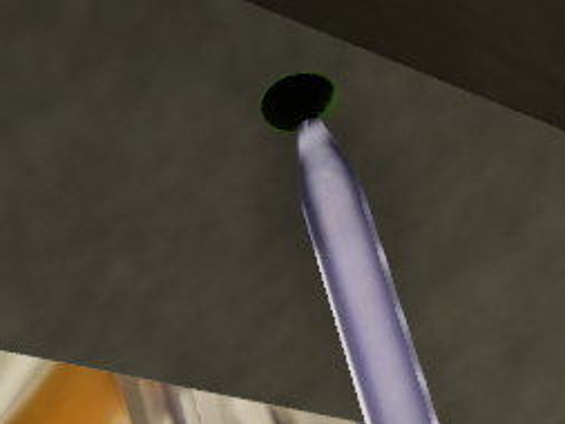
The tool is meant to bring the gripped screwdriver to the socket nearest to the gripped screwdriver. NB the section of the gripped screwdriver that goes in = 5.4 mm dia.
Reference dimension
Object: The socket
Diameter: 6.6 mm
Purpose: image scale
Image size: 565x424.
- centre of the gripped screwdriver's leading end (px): (310, 127)
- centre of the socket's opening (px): (299, 102)
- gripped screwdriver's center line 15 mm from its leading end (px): (355, 269)
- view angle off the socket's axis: 46.1 deg
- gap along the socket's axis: 0.50 cm
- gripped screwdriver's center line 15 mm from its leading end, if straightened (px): (357, 263)
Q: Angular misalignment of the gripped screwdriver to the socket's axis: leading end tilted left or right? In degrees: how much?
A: right, 1.1 deg
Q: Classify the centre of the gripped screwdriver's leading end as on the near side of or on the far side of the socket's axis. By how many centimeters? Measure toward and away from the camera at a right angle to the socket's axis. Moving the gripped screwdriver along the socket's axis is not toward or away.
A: near side, 0.20 cm
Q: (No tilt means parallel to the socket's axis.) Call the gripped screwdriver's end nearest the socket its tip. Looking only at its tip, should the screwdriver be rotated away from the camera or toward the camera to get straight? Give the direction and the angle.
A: Away from the camera, 2.5°
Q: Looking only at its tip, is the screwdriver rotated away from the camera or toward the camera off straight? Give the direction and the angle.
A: Toward the camera, 2.5°
